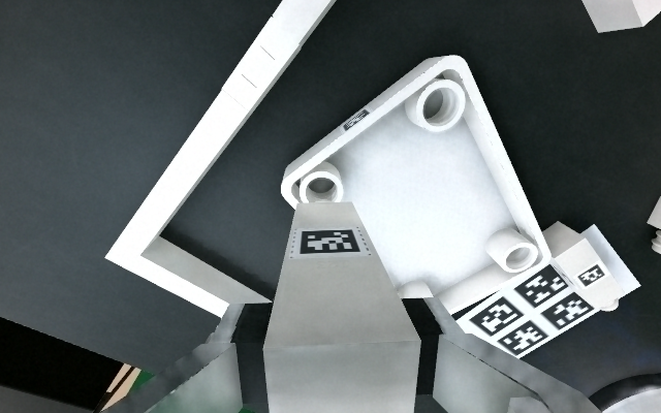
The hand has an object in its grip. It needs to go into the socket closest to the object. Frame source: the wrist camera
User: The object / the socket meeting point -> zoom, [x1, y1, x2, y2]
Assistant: [230, 110, 450, 330]
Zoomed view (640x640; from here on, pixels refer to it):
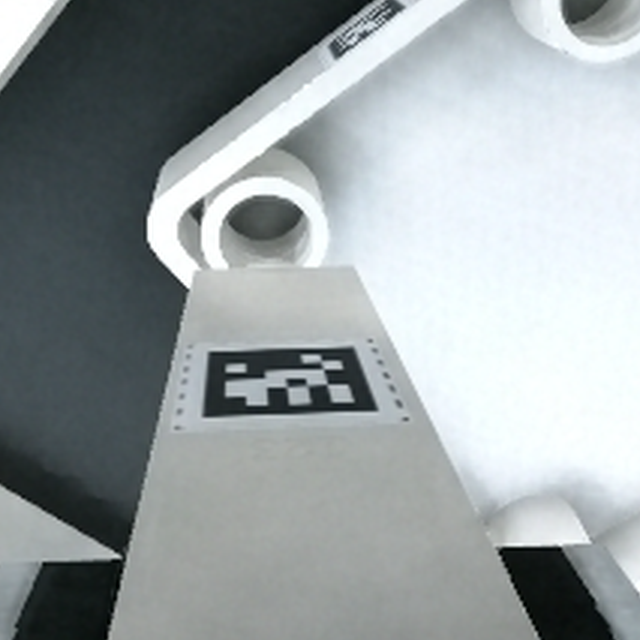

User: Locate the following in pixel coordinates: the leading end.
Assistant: (271, 301)

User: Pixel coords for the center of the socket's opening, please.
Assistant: (266, 239)

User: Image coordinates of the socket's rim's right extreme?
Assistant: (313, 235)

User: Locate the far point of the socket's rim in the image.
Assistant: (269, 282)

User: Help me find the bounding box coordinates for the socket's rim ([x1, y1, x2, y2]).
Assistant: [219, 194, 312, 281]

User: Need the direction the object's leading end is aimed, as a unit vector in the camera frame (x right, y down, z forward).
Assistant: [-0.06, -0.28, 0.96]

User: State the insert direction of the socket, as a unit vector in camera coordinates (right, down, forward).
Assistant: [-0.06, -0.44, 0.89]

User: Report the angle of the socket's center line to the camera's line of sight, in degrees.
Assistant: 23

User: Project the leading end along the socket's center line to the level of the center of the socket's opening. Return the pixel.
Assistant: (267, 245)

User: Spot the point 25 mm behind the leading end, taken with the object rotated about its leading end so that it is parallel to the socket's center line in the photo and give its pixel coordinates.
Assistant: (276, 361)

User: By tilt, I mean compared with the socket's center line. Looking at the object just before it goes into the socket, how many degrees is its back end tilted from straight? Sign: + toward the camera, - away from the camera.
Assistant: +10°

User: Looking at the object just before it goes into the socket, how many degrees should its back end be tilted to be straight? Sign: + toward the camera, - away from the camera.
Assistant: -10°
